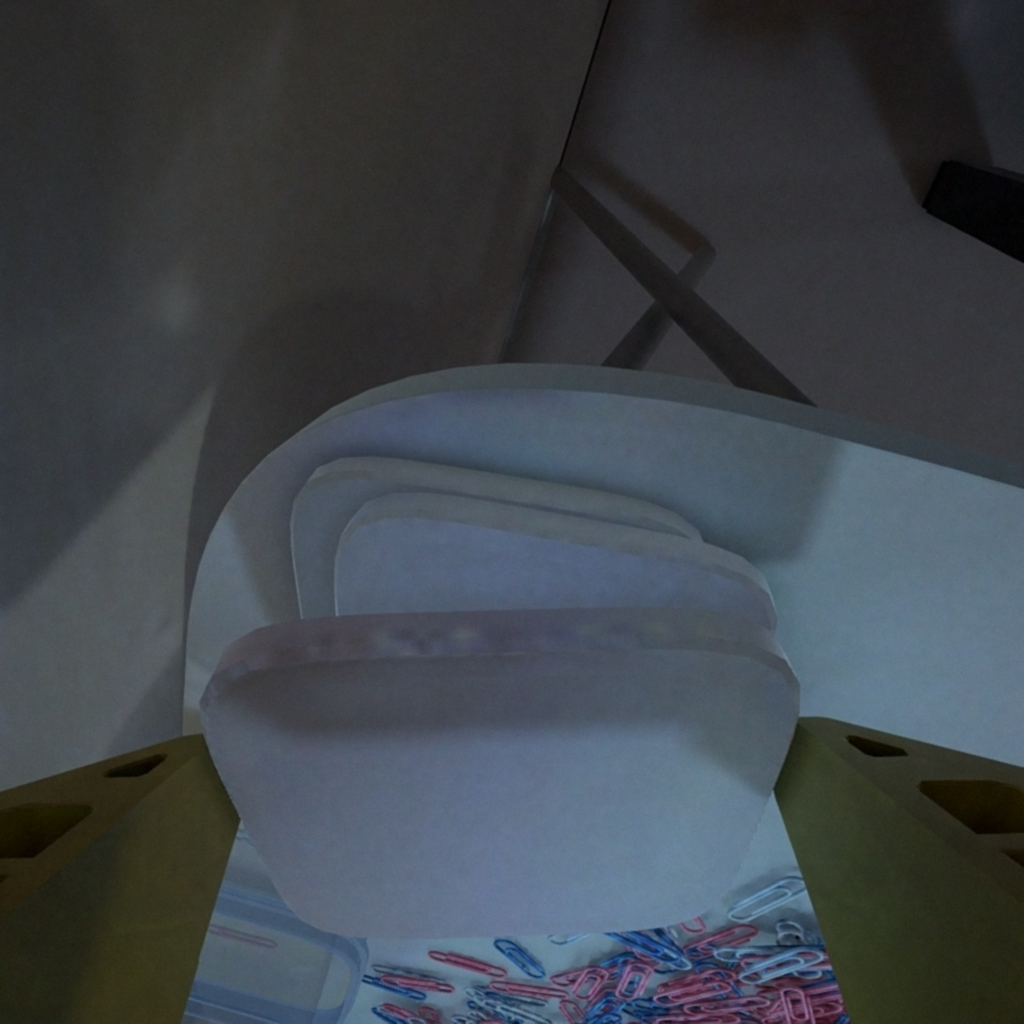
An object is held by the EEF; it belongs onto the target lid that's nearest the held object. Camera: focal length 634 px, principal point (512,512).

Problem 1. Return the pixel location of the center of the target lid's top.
(531,693)
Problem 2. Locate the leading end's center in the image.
(505,790)
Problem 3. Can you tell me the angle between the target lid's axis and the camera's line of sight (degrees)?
52 degrees
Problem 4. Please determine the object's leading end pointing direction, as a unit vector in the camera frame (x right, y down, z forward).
[-0.02, -0.58, 0.81]
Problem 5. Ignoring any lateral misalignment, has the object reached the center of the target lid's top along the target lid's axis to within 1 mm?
No
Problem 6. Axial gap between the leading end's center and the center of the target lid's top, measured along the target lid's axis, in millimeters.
25 mm
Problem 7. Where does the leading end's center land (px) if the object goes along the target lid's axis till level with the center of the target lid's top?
(526,669)
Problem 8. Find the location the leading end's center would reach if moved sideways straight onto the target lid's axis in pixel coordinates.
(511,814)
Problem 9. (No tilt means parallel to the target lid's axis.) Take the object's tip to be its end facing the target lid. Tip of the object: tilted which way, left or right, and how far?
10° to the left
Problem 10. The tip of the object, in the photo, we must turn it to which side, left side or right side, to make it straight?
right
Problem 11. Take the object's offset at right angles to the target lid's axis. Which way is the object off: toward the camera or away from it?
Toward the camera, 7 mm.
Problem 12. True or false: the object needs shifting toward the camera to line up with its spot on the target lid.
False
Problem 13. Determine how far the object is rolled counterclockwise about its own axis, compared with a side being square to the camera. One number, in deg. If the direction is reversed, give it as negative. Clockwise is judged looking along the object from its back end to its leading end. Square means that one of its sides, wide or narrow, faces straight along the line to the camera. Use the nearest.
0
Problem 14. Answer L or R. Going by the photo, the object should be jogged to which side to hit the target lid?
R
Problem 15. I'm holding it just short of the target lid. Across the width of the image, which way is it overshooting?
To the left.
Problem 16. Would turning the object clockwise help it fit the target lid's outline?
Yes.
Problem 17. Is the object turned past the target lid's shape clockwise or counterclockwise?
counterclockwise
